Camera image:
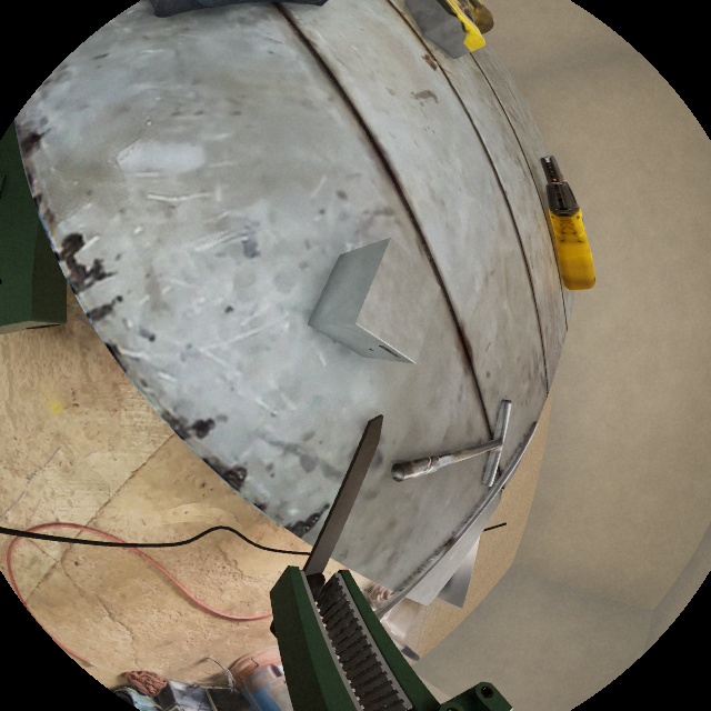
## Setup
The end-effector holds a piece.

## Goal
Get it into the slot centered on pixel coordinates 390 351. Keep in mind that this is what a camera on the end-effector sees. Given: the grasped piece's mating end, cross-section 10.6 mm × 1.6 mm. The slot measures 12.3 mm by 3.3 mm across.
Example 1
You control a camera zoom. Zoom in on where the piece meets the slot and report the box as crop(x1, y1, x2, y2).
crop(290, 310, 490, 510)
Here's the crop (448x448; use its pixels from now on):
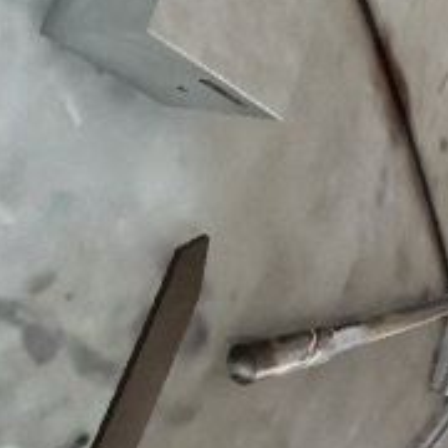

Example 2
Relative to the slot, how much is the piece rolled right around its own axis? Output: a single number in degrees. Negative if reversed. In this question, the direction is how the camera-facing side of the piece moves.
11

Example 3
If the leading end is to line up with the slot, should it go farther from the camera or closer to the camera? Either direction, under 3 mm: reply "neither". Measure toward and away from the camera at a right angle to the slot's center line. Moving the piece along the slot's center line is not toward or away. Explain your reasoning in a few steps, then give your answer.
Leading end at (204, 234), slot at (224, 93)
Gap along the axis ≈ 27.0 mm
Pushed straight in, it lands at (255, 92)
Its miss has a component of 11.2 px closer to the camera
Scale that way ≈ 1.35 px/mm
Offset = 11.2 / 1.35 = 8.3 mm
Final answer: Farther

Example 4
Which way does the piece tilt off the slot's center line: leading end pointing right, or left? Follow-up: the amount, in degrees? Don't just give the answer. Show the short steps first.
Leading end at (204, 234)
30 mm back along its center line: (140, 390)
If it were straight, that would be at (141, 391)
The difference has a component of 1.8 px left
At about 5.7 px/mm, that's 1.8 / 5.7 = 0.3 mm
Its rear end leans asin(0.3 / 30) = 1° that way, so its leading end points right
Final answer: Right, 1 degree

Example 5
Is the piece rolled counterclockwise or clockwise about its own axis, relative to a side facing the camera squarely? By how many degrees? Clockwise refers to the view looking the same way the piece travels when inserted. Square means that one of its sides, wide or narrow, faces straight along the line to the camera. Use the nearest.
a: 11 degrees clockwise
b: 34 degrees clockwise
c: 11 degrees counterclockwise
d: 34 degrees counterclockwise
d

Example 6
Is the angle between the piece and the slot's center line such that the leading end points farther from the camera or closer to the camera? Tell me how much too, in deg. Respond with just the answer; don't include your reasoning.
Closer, 1 degree

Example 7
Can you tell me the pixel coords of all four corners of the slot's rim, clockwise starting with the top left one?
(197, 79), (209, 80), (249, 106), (237, 105)

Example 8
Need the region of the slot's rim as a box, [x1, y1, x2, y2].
[197, 79, 249, 106]

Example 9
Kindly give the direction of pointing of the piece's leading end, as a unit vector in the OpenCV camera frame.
[0.37, -0.91, 0.18]
